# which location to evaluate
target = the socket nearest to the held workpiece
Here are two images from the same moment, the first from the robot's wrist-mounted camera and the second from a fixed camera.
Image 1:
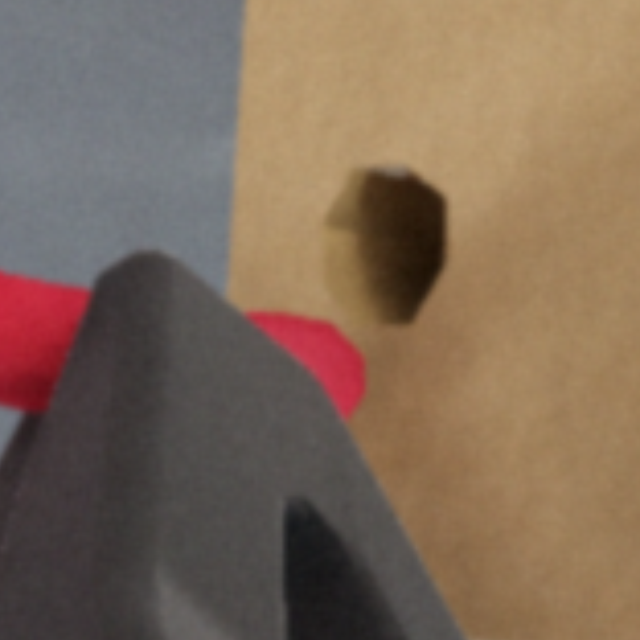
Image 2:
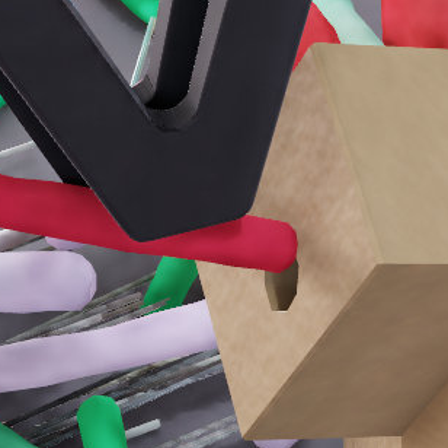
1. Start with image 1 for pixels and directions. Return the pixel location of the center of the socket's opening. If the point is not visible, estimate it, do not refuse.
(383, 243)

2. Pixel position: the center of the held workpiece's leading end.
(336, 378)

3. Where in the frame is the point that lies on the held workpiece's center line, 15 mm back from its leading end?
(184, 352)

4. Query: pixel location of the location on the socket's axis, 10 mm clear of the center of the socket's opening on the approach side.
(260, 220)

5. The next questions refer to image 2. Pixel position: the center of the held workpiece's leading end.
(293, 249)

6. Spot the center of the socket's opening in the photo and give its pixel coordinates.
(280, 274)

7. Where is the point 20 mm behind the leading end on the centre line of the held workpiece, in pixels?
(135, 221)

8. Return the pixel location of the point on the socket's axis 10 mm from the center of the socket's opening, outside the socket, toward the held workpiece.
(206, 274)

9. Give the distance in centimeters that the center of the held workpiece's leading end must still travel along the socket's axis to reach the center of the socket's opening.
0.19 cm

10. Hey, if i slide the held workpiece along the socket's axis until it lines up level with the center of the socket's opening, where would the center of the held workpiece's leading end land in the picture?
(307, 249)

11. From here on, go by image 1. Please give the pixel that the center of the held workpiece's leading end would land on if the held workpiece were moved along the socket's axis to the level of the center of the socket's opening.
(358, 381)

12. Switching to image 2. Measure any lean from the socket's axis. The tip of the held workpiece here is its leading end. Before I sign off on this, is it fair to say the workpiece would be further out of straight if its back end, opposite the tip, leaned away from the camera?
Yes

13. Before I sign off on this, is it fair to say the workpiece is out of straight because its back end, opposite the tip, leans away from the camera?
Yes

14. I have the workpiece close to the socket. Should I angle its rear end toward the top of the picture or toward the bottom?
Bottom

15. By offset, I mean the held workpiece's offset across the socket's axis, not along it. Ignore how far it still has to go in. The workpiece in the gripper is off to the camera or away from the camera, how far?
To the camera, 7.0 mm.

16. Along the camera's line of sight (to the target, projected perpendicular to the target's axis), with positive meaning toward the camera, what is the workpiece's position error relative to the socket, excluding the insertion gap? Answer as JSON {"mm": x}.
{"mm": 7.0}

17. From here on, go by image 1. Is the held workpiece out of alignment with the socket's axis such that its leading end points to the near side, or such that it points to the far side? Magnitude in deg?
10° to the far side

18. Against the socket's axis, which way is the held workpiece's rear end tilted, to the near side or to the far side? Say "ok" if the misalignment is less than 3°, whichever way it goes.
near side

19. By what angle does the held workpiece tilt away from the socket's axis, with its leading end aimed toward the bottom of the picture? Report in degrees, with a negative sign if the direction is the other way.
1
